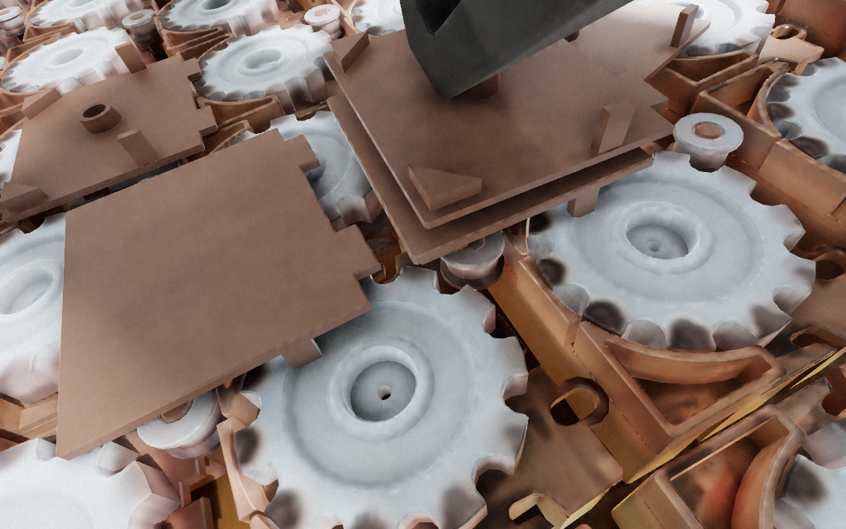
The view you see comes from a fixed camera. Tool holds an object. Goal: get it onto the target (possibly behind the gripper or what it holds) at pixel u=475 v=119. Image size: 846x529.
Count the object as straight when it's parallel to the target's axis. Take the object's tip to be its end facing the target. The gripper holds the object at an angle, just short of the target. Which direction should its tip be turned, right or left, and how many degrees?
Right, 4 degrees
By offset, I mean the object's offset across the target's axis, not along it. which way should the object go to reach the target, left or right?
left
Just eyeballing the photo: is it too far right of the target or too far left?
It's too far right.
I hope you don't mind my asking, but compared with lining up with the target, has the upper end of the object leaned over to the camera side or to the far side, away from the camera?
Camera side
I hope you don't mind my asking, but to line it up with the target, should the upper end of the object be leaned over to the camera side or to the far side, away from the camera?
Far side
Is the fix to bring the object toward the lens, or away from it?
Toward the lens, 1.7 mm.
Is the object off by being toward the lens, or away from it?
Away from the lens, 1.7 mm.
